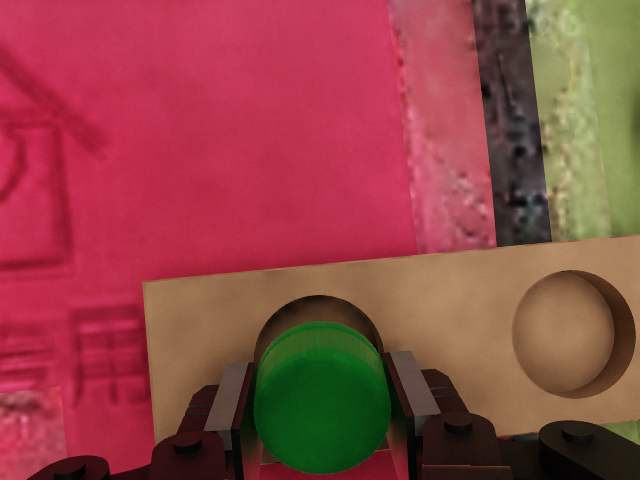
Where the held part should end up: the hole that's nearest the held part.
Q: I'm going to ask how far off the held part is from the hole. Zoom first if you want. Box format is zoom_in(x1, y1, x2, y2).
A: zoom_in(160, 180, 460, 480)
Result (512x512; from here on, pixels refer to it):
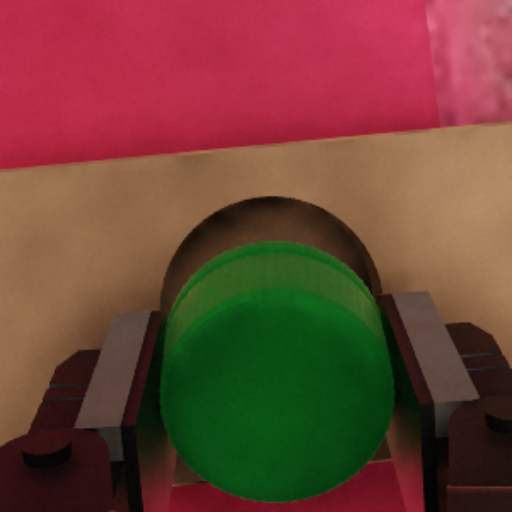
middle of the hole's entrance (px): [272, 309]
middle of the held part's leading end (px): [274, 340]
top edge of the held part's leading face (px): [275, 237]
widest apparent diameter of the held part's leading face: 218 px
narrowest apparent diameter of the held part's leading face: 198 px
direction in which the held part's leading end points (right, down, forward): [-0.02, -0.25, 0.97]
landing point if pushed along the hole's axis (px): [272, 335]
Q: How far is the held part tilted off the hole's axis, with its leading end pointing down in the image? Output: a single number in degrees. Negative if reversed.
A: -18.3
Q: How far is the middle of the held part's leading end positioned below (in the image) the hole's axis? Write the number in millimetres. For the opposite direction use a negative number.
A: +4
